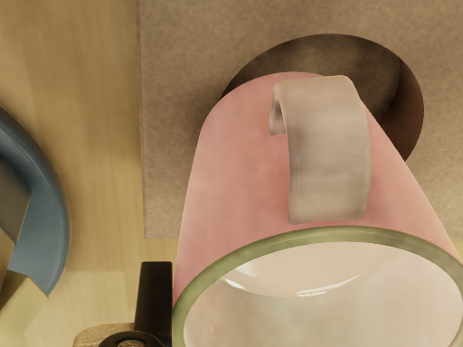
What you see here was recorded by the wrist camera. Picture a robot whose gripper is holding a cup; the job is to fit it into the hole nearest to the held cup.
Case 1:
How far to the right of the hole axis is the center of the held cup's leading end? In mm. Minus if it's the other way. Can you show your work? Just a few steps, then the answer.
Leading end at (283, 140), hole at (317, 128)
Gap along the axis ≈ 1.9 mm
Pushed straight in, it lands at (283, 136)
Its miss has a component of 34.9 px to the left
Scale that way ≈ 3.49 px/mm
Offset = 34.9 / 3.49 = 10.0 mm
Final answer: -10.0

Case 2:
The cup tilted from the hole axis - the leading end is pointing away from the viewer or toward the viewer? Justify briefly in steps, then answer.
If it were straight, the cup would be seen about 36° from end-on
It's seen about 40° from end-on
Its tail end leans 40 - 36 = 4° away from the viewer, so its leading end points toward the viewer
Final answer: Toward

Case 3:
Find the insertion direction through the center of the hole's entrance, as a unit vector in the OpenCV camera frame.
[0.01, -0.60, 0.80]

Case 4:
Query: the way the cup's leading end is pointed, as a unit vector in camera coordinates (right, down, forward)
[-0.01, -0.66, 0.75]

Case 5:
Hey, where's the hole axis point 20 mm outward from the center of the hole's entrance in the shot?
(329, 171)

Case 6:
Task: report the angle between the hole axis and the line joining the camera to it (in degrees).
36°

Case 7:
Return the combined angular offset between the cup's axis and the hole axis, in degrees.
4°
